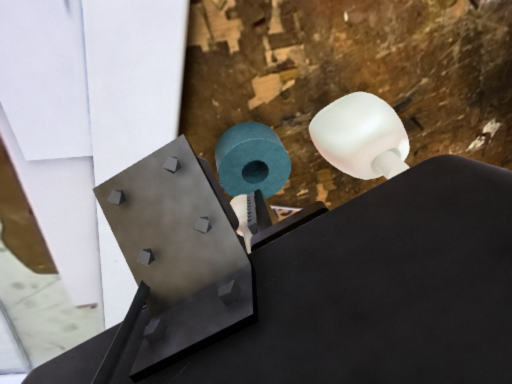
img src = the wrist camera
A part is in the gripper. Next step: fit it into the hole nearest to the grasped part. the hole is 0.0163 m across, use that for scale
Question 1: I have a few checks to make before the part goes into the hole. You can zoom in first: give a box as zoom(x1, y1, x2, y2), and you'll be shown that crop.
zoom(180, 150, 290, 260)
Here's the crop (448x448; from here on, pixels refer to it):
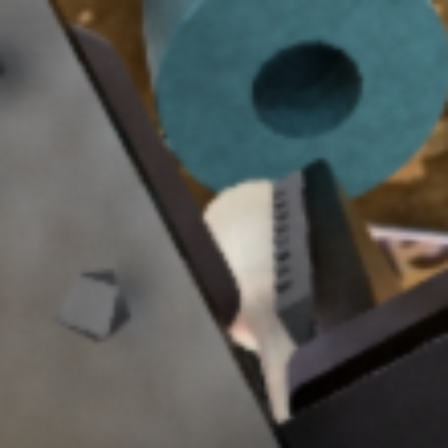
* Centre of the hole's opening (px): [306, 91]
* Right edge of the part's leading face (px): [309, 210]
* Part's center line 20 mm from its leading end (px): [279, 327]
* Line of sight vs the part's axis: 37°
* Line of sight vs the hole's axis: 33°
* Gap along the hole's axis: 28.9 mm
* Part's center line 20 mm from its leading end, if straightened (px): [281, 329]
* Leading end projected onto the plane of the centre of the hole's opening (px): [225, 107]
